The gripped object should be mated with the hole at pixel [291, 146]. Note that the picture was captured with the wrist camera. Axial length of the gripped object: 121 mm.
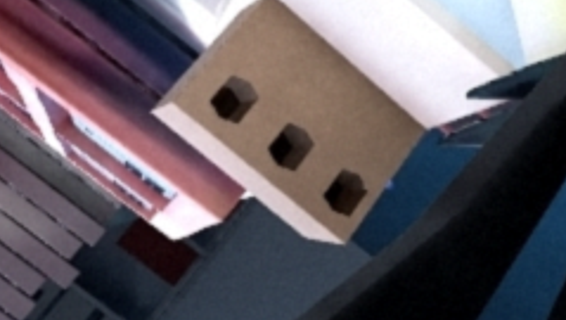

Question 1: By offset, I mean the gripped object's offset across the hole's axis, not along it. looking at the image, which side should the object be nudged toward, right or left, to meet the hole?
right
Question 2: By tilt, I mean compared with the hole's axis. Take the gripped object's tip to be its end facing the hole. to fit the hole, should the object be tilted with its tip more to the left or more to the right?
right
